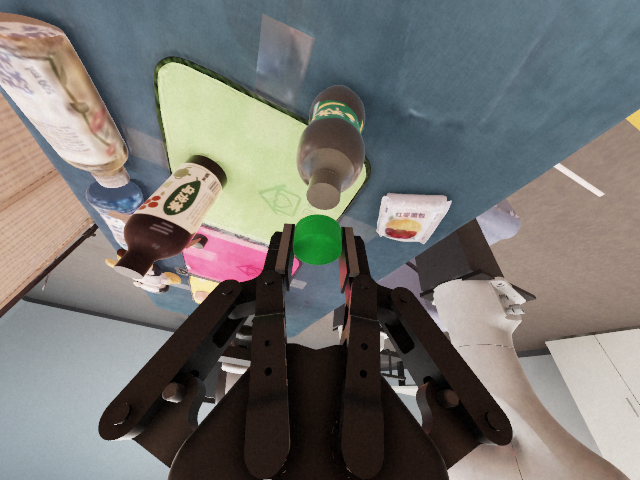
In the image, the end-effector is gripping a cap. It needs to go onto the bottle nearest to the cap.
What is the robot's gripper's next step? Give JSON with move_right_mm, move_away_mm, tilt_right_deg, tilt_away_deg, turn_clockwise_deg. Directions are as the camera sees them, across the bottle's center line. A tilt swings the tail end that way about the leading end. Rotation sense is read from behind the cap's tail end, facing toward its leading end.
{"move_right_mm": -0.4, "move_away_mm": -1.8, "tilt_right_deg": -6, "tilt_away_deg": 4, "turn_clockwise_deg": 0}
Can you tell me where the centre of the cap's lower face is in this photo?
(318, 231)
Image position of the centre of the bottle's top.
(323, 197)
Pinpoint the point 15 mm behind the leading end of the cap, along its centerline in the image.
(317, 248)
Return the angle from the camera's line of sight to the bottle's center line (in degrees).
40°
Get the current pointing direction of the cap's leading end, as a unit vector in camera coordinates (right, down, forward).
[0.01, -0.74, 0.67]
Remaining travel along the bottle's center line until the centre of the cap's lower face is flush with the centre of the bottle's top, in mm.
32.2 mm
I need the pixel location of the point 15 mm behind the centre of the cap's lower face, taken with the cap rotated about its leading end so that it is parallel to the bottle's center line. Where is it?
(314, 249)
